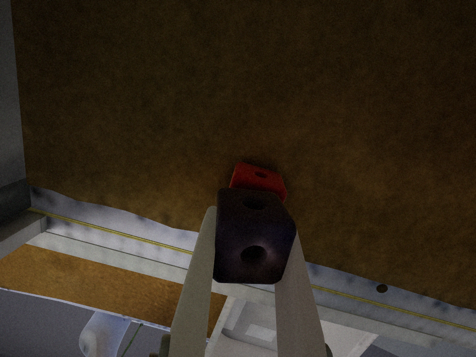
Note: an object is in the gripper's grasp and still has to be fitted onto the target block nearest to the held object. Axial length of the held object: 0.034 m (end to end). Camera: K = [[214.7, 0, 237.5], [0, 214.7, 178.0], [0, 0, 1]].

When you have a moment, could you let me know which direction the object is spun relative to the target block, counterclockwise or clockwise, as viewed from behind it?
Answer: Counterclockwise
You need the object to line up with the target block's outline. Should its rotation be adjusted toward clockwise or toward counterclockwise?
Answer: It should be adjusted toward clockwise.
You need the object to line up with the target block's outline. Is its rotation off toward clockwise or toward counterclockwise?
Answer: It's off toward counterclockwise.
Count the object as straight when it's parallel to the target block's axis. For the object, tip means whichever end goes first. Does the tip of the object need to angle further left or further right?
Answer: Further right
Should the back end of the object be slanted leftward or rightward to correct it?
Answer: It should be slanted leftward.
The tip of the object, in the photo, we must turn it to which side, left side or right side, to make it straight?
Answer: right
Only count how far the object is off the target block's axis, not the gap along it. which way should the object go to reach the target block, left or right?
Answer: right
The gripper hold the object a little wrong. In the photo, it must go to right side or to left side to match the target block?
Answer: Right side
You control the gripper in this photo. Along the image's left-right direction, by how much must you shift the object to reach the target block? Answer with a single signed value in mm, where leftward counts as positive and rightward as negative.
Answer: -5.4 mm
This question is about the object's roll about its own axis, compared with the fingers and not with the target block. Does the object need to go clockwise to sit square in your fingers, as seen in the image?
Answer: Yes
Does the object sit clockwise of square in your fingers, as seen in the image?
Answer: No
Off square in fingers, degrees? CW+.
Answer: -5°
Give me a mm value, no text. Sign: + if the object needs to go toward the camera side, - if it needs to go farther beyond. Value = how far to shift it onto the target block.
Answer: 1.1
